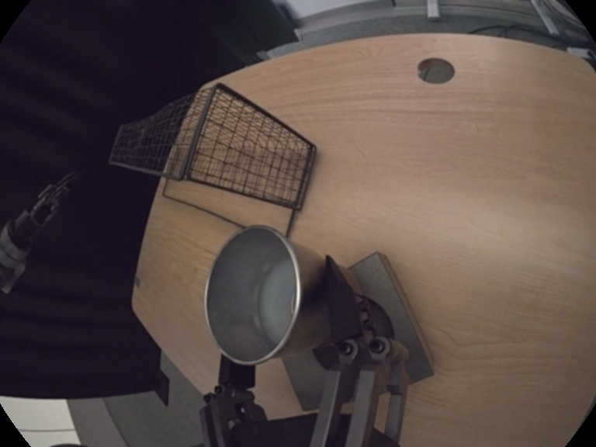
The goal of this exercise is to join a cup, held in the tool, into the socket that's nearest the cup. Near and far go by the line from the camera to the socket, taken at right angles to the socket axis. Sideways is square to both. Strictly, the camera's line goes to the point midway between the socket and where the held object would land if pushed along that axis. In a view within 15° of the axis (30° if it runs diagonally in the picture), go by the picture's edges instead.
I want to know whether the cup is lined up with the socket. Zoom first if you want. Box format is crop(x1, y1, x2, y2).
crop(170, 157, 460, 447)
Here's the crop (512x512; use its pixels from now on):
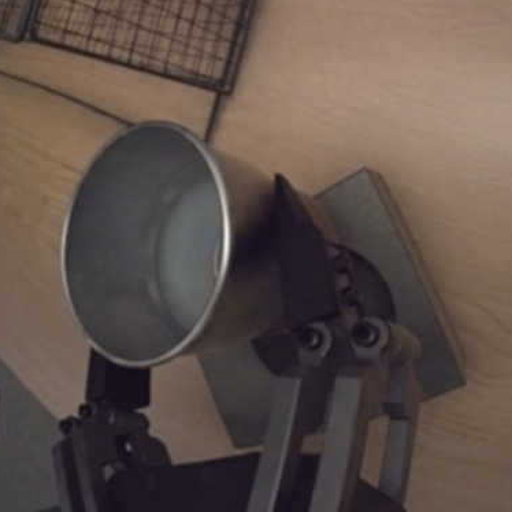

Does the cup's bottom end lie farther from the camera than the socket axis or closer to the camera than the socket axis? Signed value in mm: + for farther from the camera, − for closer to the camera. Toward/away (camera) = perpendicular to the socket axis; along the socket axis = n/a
8

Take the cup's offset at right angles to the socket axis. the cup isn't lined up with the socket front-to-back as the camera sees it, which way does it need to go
forward, toward the camera

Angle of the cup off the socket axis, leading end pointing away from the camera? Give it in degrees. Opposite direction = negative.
-3

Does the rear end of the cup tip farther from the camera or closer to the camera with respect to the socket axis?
farther

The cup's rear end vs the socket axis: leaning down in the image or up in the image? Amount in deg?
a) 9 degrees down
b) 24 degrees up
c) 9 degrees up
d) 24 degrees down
c

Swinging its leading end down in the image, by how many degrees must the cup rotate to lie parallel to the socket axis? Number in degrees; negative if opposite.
-9

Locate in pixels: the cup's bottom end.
(270, 259)

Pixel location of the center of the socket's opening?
(316, 319)

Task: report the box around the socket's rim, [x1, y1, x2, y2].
[246, 242, 395, 392]

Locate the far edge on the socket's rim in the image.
(250, 340)

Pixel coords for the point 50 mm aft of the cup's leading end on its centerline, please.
(198, 251)

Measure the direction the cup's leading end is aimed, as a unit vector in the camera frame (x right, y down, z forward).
[0.60, 0.32, 0.73]

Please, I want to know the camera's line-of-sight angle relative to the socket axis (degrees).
23 degrees

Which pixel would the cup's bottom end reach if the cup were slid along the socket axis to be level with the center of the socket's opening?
(276, 258)
